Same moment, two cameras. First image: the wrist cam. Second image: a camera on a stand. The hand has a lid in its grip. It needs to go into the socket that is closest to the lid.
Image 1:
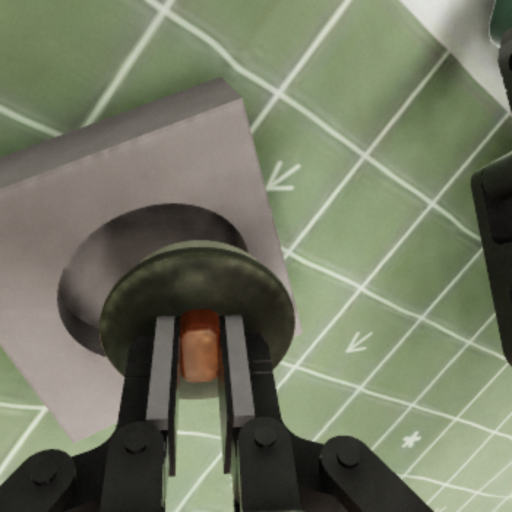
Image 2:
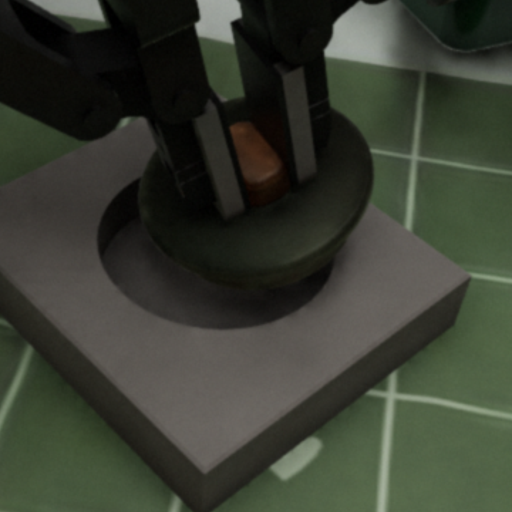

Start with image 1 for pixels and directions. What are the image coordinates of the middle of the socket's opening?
(159, 287)
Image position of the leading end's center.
(199, 302)
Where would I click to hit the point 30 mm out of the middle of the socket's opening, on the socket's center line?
(183, 352)
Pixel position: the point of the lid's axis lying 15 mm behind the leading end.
(199, 335)
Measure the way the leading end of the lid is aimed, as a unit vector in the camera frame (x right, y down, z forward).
[-0.11, -0.49, 0.87]
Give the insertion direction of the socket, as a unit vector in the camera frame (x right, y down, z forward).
[-0.37, -0.47, 0.80]
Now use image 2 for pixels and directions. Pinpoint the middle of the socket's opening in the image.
(217, 238)
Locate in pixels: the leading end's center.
(262, 213)
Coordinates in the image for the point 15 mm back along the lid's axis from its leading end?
(252, 174)
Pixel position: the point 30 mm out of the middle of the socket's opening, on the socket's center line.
(223, 148)
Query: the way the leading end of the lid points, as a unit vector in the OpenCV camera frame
[0.20, 0.55, 0.81]
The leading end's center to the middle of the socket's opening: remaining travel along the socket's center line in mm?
7.6 mm
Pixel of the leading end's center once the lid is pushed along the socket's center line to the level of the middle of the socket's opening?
(259, 234)
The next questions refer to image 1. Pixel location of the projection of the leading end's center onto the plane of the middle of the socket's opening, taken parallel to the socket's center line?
(192, 288)
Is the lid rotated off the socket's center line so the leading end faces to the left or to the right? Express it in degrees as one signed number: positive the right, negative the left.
15.2
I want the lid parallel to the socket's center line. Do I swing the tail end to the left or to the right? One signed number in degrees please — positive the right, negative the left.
15.2
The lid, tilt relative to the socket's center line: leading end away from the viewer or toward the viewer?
away
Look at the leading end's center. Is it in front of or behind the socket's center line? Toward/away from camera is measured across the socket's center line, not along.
behind
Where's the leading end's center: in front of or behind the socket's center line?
behind
